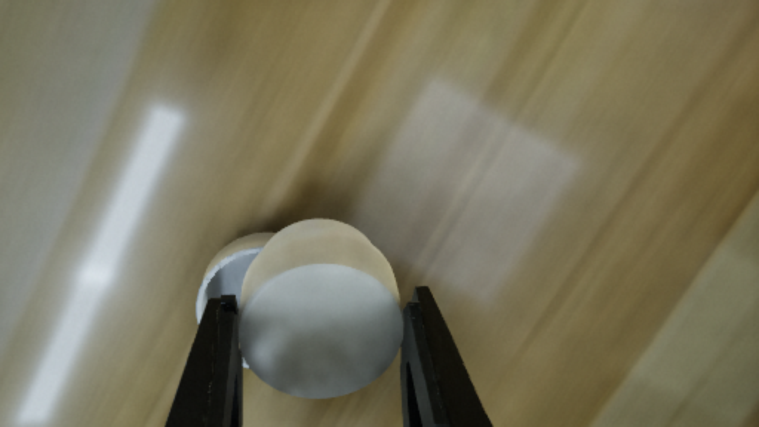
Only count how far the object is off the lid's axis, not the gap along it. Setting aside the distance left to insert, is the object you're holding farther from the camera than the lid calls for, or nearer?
Nearer

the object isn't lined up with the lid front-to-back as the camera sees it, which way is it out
forward, toward the camera

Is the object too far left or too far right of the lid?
right

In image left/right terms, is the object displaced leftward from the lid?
No

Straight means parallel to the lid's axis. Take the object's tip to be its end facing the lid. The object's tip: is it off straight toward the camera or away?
Toward, by 7.1°.

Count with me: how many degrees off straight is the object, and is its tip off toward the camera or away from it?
7.1 degrees, toward the camera.
